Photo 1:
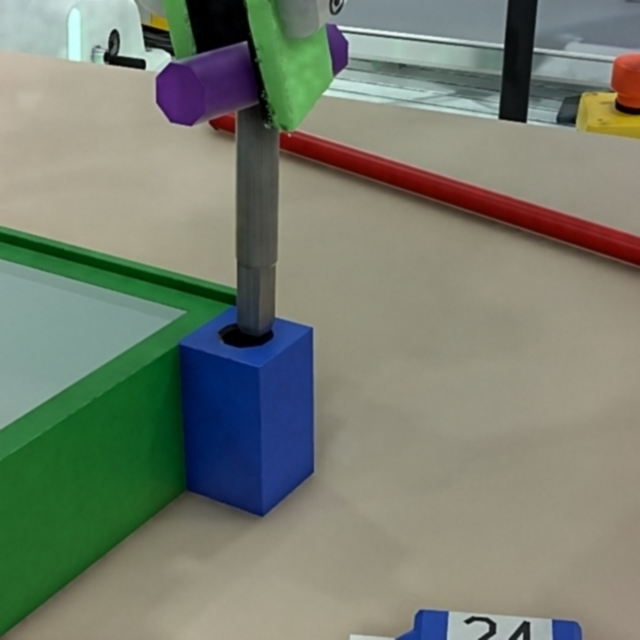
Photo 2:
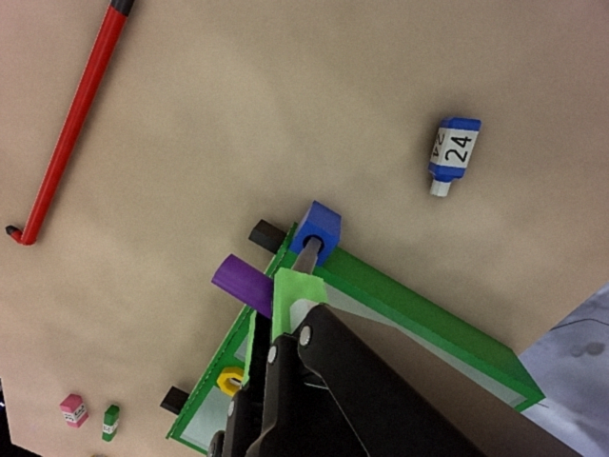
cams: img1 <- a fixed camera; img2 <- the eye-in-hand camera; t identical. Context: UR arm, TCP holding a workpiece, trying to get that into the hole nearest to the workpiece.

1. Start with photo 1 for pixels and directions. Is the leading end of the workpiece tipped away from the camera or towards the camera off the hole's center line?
towards
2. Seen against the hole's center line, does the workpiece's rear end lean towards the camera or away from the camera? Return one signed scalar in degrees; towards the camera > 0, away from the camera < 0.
-4
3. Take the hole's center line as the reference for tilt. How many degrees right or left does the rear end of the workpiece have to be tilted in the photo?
2° left.
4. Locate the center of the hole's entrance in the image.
[245, 334]
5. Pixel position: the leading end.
[255, 331]
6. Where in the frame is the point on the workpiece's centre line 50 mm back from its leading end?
[257, 159]
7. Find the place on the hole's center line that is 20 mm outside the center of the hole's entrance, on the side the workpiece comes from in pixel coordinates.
[243, 270]
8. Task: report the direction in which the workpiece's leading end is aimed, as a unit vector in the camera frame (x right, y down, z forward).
[-0.03, 0.92, 0.38]
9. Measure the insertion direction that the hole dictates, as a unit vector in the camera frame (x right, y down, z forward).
[0.00, 0.90, 0.44]
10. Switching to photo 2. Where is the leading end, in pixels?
[314, 241]
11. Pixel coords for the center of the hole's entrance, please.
[313, 244]
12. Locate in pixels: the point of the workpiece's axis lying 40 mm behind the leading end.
[302, 270]
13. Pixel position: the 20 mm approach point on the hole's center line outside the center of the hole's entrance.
[309, 258]
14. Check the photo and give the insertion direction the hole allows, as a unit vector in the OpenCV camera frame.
[0.15, -0.39, 0.91]
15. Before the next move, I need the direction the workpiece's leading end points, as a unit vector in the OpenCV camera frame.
[0.22, -0.36, 0.91]
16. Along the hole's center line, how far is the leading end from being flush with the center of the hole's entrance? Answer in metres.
0.0015 m
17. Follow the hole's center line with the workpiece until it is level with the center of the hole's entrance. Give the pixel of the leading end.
[315, 241]
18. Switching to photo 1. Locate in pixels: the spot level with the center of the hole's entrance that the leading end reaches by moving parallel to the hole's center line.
[255, 336]
